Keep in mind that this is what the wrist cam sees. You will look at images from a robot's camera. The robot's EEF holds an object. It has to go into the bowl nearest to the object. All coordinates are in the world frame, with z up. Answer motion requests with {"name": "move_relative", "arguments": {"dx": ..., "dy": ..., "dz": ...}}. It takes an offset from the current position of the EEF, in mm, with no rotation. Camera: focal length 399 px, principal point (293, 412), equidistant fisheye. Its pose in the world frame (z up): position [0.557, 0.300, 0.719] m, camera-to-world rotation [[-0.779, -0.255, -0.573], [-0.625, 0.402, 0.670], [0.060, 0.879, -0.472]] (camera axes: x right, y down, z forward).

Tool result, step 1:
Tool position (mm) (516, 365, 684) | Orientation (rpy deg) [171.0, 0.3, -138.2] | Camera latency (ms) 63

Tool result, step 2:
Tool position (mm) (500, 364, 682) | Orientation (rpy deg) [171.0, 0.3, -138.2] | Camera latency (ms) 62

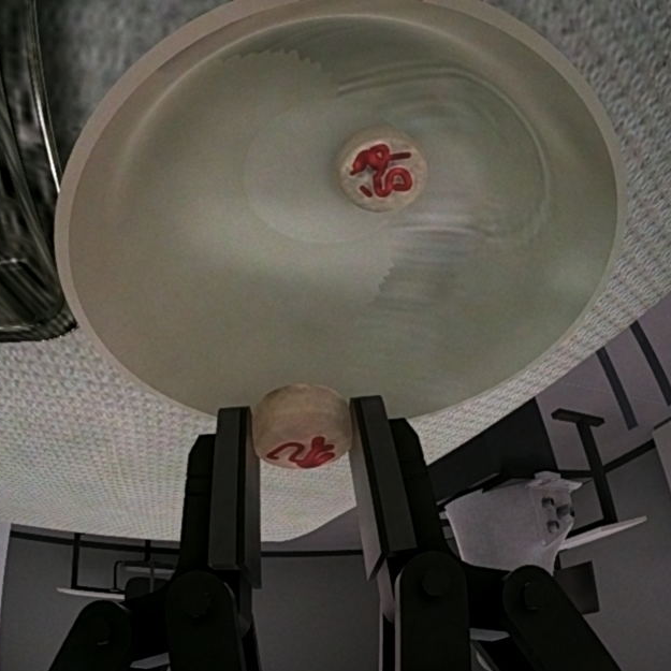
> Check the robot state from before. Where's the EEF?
(500, 364, 682)
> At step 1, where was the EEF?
(516, 365, 684)
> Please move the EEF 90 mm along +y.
{"name": "move_relative", "arguments": {"dx": 0, "dy": 90, "dz": 0}}
